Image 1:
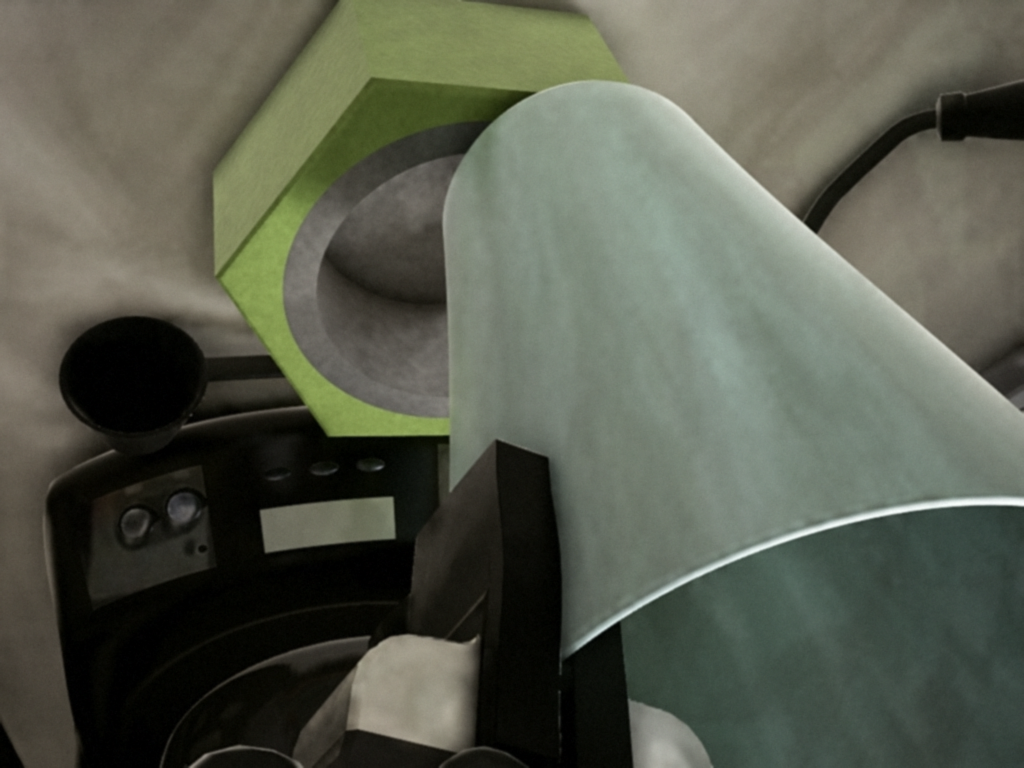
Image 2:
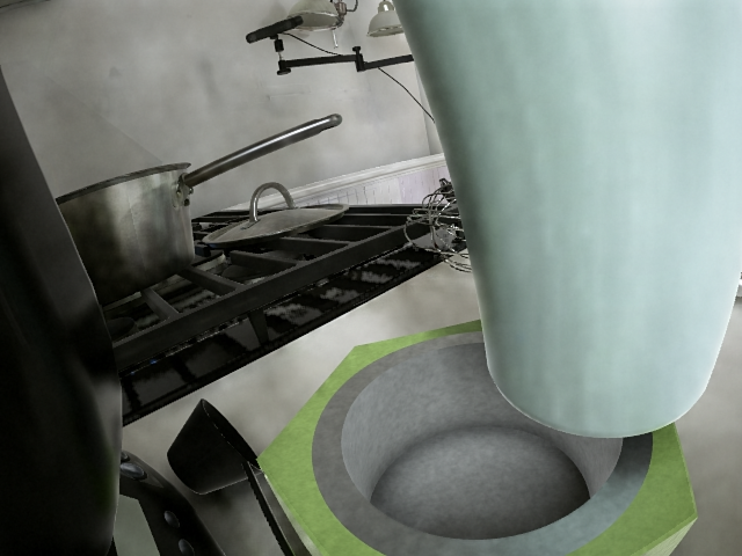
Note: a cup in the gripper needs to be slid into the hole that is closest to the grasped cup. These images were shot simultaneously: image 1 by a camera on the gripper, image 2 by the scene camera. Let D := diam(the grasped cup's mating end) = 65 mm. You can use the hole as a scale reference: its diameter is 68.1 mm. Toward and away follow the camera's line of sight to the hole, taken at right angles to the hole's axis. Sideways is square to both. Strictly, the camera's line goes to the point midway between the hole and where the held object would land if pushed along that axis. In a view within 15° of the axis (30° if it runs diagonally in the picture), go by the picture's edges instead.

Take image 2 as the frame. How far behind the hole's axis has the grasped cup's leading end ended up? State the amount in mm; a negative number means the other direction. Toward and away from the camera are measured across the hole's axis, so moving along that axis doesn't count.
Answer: 14.9
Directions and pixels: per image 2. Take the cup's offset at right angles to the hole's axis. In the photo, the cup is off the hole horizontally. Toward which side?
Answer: The right side
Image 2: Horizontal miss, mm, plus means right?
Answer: 28.1 mm
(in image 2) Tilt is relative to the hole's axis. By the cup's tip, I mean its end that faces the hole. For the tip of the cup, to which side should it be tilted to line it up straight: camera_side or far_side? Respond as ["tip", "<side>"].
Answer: ["tip", "far_side"]
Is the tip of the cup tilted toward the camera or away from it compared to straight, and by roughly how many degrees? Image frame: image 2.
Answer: Toward the camera, 3°
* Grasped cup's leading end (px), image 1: (578, 204)
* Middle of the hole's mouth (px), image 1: (470, 286)
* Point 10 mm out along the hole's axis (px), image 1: (478, 314)
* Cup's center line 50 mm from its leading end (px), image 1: (643, 351)
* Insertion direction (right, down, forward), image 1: [-0.21, -0.67, 0.71]
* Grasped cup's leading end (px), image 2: (598, 367)
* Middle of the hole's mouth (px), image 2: (482, 414)
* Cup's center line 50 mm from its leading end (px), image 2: (602, 160)
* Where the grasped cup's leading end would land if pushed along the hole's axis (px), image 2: (595, 383)
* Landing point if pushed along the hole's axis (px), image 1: (571, 191)
